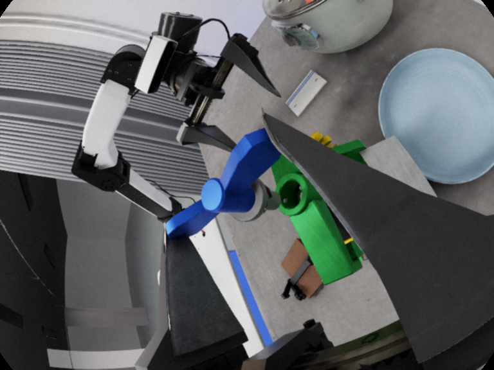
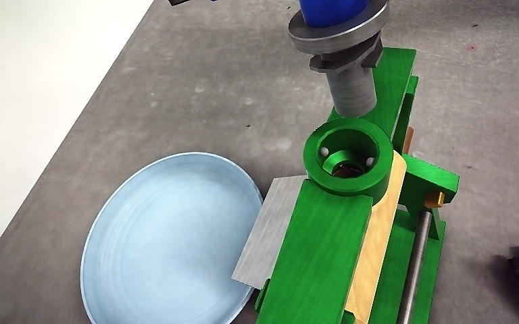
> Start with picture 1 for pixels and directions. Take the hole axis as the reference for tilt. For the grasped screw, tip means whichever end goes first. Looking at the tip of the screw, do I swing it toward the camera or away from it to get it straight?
Toward

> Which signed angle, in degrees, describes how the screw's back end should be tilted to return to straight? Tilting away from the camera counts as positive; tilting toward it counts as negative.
+14.2°

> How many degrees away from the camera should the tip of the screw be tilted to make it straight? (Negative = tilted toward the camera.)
-14.2°

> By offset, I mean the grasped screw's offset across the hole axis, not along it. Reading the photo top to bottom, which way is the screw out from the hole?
Toward the bottom

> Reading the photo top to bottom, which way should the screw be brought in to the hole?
Toward the top

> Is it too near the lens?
Yes
